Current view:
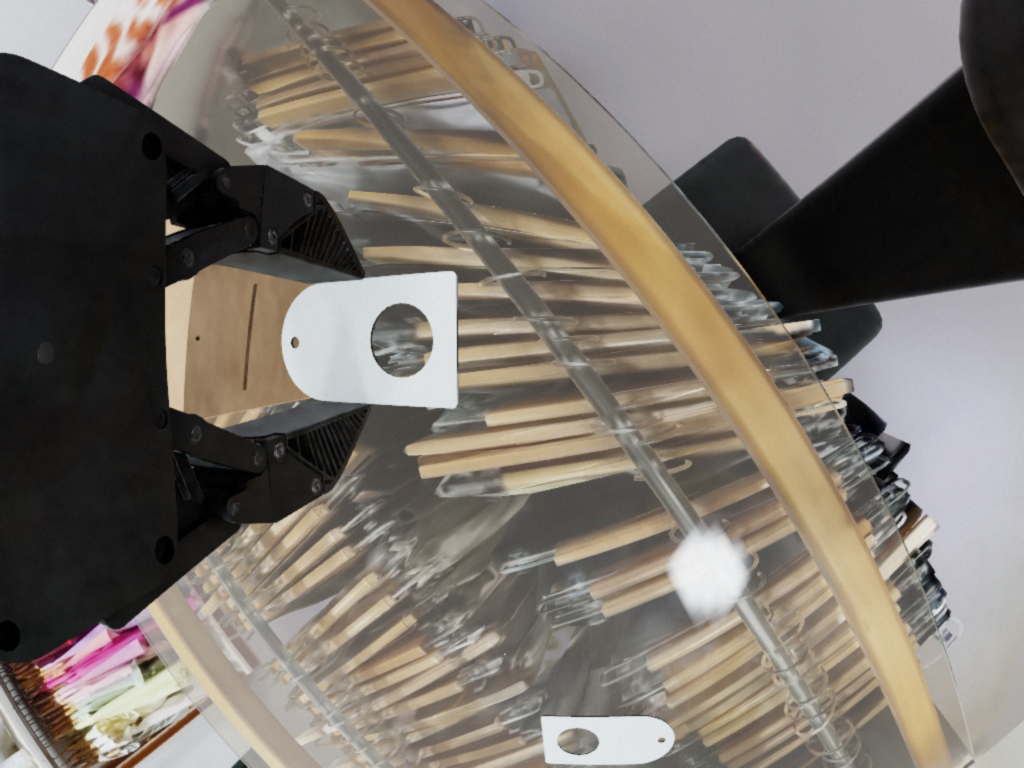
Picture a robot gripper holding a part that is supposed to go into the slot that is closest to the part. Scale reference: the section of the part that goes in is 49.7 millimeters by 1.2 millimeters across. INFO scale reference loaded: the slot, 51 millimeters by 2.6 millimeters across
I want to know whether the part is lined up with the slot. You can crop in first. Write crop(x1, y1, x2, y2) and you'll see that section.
crop(140, 70, 530, 460)
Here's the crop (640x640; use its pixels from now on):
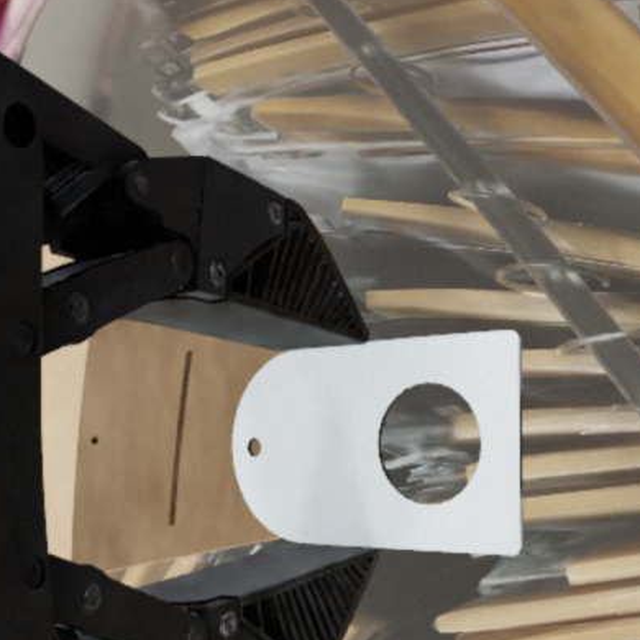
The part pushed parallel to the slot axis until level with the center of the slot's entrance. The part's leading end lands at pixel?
(178, 437)
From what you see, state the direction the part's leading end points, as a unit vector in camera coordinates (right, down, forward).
[-0.95, -0.03, 0.32]
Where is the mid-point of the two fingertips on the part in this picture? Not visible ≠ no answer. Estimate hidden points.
(330, 446)
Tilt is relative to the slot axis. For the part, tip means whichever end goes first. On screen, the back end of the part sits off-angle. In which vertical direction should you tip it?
Down
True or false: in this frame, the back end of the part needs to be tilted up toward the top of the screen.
False
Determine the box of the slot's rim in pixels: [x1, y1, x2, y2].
[168, 350, 192, 525]
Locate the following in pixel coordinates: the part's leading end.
(233, 448)
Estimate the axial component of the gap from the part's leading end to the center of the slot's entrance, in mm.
21.7 mm
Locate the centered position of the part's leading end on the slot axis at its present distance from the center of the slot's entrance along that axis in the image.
(234, 448)
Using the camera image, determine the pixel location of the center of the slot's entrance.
(179, 438)
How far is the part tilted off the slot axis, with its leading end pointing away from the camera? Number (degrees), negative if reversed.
8
